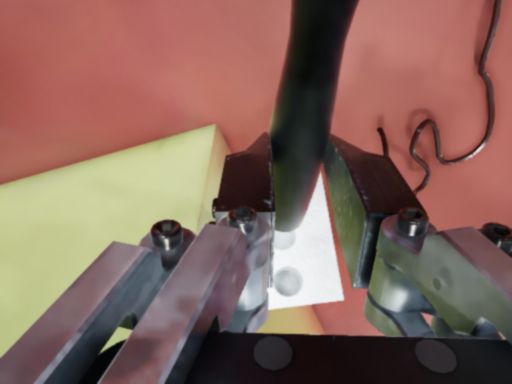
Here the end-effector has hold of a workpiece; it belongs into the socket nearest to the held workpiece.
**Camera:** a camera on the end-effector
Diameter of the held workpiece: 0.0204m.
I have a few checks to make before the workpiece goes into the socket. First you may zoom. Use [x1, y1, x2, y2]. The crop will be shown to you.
[180, 110, 400, 330]
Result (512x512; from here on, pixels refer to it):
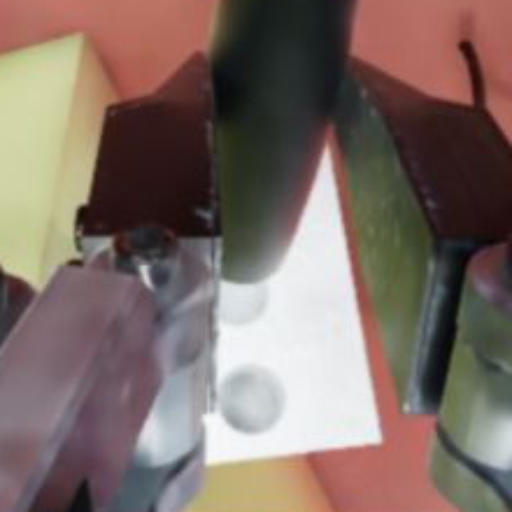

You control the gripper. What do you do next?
Tilt the workpiece's back end 2 degrees left and 8 degrees down in the image, pivoting on its leading end. Move the workpiece 1 mm right and 8 mm up in the image. Then guide it straight in.

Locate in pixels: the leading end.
[242, 240]

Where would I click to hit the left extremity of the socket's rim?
[202, 292]

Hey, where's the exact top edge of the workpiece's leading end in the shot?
[240, 197]

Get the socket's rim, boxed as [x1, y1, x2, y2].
[202, 259, 270, 326]

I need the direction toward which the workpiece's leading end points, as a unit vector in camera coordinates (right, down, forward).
[0.00, 0.41, 0.91]

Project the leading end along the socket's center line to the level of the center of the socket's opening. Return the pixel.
[232, 317]
